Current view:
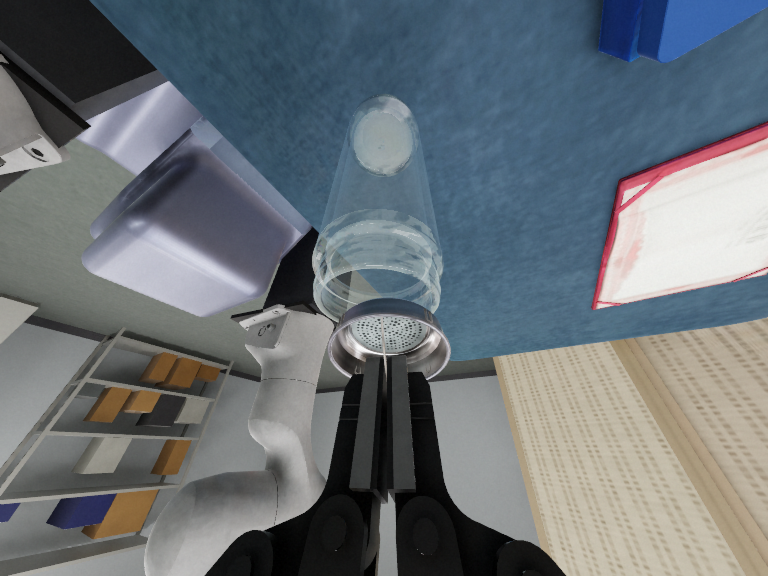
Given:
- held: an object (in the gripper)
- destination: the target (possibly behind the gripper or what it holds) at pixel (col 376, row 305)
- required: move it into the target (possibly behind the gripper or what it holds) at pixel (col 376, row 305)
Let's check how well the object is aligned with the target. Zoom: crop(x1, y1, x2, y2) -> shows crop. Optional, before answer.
crop(300, 200, 530, 430)
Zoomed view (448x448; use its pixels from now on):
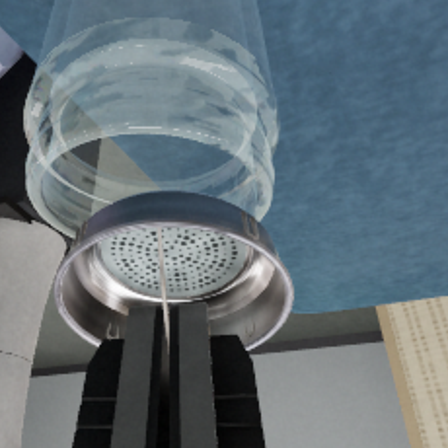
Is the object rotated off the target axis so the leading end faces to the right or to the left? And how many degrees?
Right, 1°
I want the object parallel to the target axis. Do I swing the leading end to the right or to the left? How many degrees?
Left, 1°
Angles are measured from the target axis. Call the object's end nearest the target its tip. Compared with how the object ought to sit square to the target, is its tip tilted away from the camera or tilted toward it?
Away from the camera
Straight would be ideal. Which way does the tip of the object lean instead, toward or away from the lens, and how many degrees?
Away from the lens, 15°
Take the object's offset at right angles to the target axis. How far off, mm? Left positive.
-6.1 mm
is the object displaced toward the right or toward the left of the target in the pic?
toward the right
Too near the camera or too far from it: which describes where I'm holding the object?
Too far from it.
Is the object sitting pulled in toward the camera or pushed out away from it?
Pushed out away from the camera, 6.8 mm.
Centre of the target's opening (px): (149,205)
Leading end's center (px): (173,252)
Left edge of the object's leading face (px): (85,248)
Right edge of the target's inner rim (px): (257,207)
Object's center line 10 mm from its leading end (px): (172,286)
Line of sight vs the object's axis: 50°
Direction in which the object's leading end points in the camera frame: [0.04, -0.63, 0.77]
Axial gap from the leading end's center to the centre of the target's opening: 9.1 mm
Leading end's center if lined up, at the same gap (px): (148,238)
